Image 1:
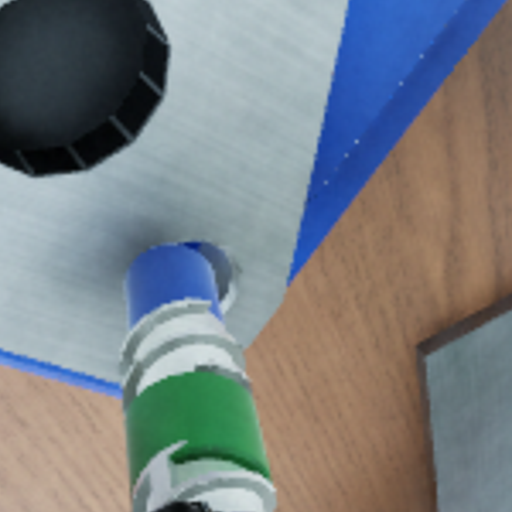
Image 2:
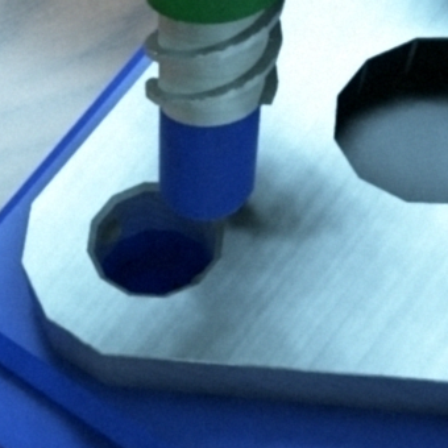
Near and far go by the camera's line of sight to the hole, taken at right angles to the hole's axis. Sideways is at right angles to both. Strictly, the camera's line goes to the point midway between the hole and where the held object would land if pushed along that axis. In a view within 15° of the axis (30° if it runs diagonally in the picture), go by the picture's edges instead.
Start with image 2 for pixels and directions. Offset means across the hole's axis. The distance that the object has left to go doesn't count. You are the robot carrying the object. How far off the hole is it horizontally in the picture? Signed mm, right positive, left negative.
+8.5 mm
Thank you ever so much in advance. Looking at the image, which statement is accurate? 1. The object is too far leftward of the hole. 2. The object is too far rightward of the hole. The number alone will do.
2
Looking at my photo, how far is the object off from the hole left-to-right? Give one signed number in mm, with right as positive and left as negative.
+8.5 mm
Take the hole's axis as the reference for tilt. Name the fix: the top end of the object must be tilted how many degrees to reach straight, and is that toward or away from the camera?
18.8 degrees toward the camera
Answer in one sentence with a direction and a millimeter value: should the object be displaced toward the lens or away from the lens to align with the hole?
It should be displaced 5.4 mm toward the lens.
